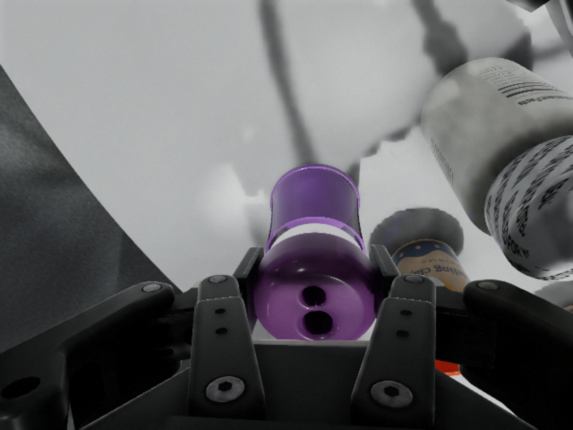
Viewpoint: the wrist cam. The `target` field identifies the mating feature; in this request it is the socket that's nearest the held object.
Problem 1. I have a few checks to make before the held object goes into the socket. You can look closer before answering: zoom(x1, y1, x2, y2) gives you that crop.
zoom(230, 170, 410, 350)
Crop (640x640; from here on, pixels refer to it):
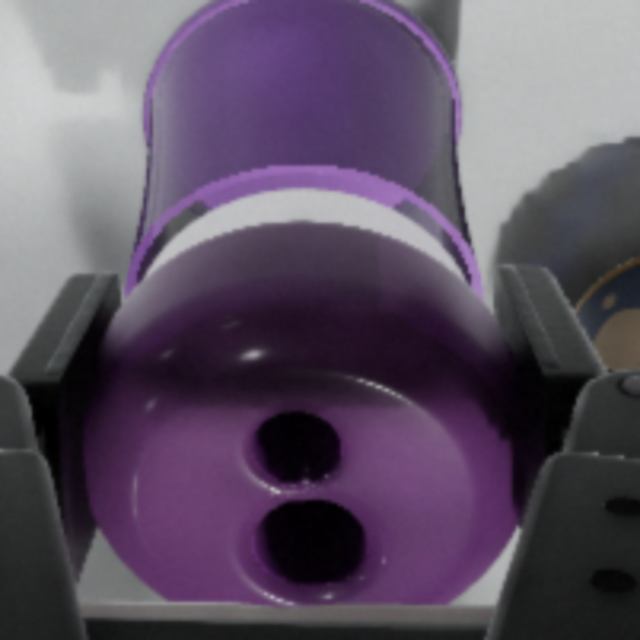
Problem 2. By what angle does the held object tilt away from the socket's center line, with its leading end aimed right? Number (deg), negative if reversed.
0.5
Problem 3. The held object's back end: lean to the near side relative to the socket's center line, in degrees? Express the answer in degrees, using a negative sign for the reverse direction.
8.5
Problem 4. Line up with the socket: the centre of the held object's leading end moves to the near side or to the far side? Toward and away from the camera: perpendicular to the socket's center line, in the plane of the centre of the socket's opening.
far side
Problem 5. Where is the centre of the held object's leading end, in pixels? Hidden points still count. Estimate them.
[303, 339]
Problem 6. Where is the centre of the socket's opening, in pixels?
[302, 308]
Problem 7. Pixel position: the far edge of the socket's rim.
[303, 425]
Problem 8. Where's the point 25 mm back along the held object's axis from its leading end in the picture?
[302, 485]
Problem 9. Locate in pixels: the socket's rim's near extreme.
[301, 172]
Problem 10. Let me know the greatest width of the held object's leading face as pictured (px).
345 px
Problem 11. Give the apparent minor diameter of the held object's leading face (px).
283 px
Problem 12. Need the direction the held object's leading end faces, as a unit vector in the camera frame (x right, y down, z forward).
[0.07, -0.46, 0.89]
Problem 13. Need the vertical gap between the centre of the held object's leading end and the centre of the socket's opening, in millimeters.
8.2 mm
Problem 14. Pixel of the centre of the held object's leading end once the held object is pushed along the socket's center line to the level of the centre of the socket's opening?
[303, 292]
